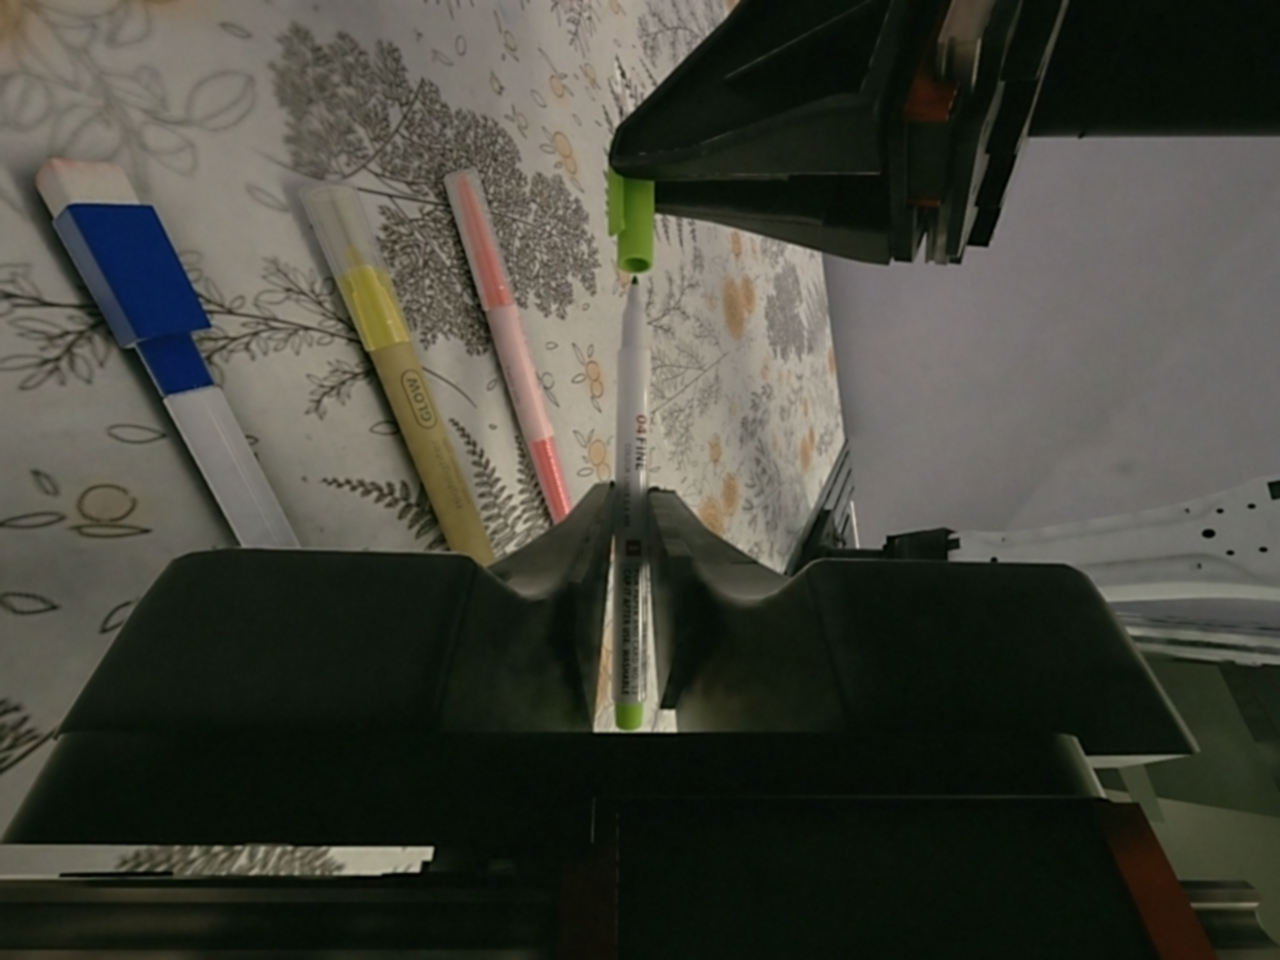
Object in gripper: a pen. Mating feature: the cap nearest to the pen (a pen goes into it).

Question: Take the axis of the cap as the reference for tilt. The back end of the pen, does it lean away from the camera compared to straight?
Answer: Yes

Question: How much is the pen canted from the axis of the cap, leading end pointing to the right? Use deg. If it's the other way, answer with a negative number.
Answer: 0

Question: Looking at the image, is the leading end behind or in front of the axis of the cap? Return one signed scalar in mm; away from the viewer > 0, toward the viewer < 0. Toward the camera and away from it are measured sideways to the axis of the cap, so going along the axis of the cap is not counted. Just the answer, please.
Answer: -2

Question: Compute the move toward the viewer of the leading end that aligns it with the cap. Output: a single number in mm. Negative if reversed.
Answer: -2

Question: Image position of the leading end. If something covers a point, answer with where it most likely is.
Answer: (635, 275)

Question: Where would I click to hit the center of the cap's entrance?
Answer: (635, 264)

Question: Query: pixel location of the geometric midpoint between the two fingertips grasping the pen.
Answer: (630, 483)

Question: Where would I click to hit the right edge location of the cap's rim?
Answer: (648, 264)

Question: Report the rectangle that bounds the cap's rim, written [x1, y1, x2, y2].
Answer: [621, 257, 648, 271]

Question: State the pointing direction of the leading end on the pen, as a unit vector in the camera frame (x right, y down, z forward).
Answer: [0.01, -1.00, 0.05]

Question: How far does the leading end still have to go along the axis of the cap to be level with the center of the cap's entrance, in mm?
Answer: 4 mm

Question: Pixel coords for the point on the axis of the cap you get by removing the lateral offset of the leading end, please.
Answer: (635, 278)

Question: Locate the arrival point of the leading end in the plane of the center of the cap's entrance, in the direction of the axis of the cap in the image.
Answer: (635, 261)

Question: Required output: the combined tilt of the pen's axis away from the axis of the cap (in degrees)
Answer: 3 deg
